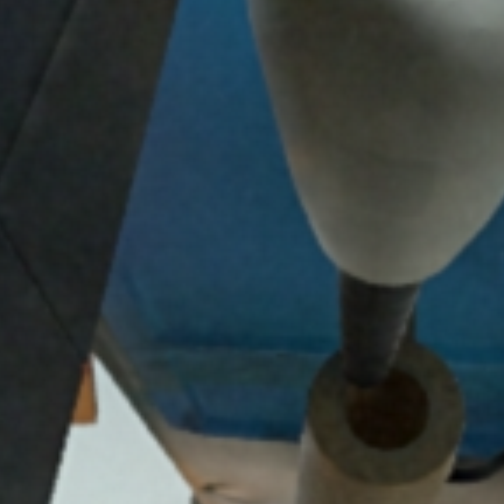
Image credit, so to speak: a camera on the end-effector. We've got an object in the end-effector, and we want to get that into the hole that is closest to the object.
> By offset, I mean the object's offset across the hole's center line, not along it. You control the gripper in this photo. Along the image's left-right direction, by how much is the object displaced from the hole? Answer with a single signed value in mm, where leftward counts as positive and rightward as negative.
+4 mm

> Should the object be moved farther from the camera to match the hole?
No

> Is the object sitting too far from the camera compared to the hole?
Yes

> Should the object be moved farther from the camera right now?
No
